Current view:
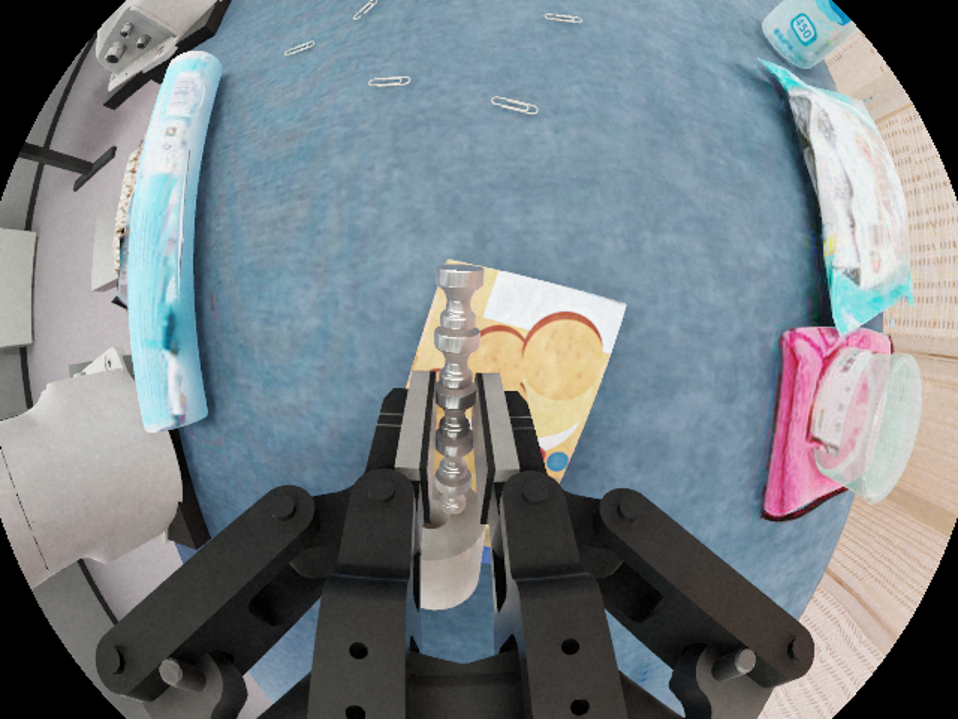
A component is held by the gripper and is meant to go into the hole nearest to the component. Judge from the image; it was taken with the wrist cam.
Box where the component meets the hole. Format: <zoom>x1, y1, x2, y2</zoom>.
<zoom>370, 390, 540, 560</zoom>
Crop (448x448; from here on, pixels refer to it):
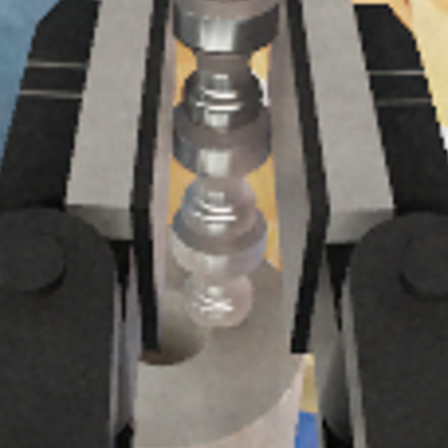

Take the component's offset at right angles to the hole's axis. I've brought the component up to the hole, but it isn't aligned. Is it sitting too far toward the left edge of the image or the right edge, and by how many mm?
The right edge, 7.7 mm

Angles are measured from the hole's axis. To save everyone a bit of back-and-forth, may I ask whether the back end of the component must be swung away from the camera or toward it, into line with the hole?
Toward

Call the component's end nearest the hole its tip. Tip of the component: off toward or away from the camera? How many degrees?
Toward, 5°

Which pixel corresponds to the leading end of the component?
(217, 308)

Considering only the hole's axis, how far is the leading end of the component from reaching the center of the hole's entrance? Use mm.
3.8 mm

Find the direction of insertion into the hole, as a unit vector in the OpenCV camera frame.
[-0.06, 0.88, 0.47]

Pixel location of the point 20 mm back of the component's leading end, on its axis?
(219, 199)

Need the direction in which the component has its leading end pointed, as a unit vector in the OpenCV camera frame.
[-0.06, 0.92, 0.39]

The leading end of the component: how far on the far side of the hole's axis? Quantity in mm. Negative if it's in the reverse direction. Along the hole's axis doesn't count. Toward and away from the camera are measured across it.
0.2

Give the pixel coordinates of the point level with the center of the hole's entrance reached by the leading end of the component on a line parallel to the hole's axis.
(217, 324)

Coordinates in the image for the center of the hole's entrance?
(161, 326)

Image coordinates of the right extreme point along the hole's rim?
(210, 326)
